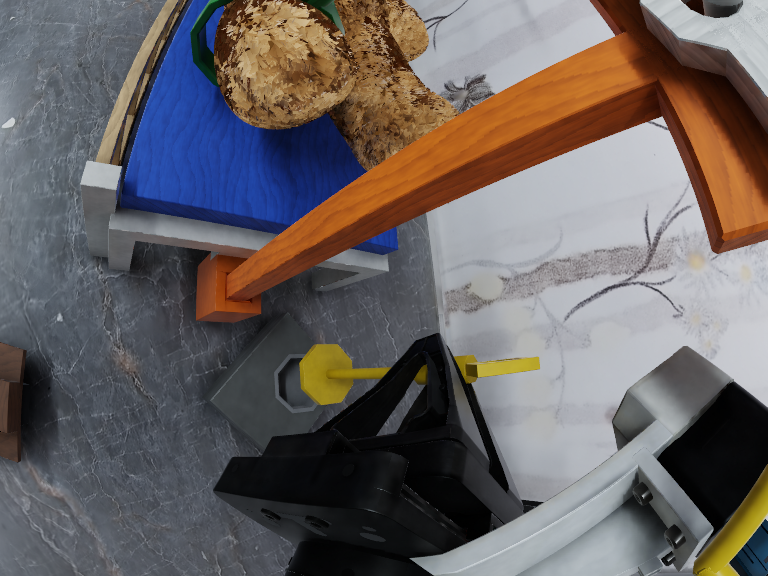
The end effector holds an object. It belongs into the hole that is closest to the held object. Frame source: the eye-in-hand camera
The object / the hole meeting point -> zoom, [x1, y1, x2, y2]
[160, 200, 490, 530]
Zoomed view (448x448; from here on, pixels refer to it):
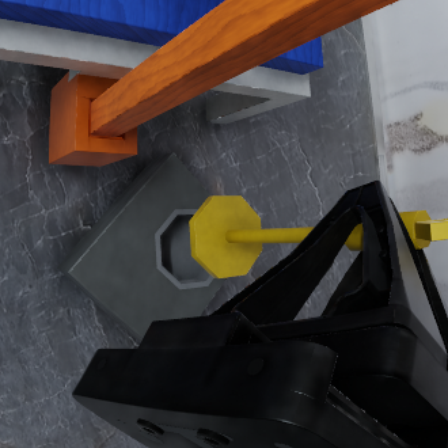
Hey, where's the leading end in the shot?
(224, 236)
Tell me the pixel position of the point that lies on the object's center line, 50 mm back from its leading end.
(297, 235)
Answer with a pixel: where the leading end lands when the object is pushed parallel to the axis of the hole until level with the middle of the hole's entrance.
(173, 235)
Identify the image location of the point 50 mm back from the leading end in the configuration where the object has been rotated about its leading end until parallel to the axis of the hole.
(295, 236)
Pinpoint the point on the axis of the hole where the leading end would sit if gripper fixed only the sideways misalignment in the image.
(244, 251)
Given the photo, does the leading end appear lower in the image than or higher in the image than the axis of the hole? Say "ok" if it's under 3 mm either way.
Higher
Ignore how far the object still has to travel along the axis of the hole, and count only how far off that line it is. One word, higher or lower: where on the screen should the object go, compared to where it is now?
lower
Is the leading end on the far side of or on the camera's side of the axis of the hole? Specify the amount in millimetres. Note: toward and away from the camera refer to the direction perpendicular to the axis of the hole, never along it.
Camera's side, 12 mm
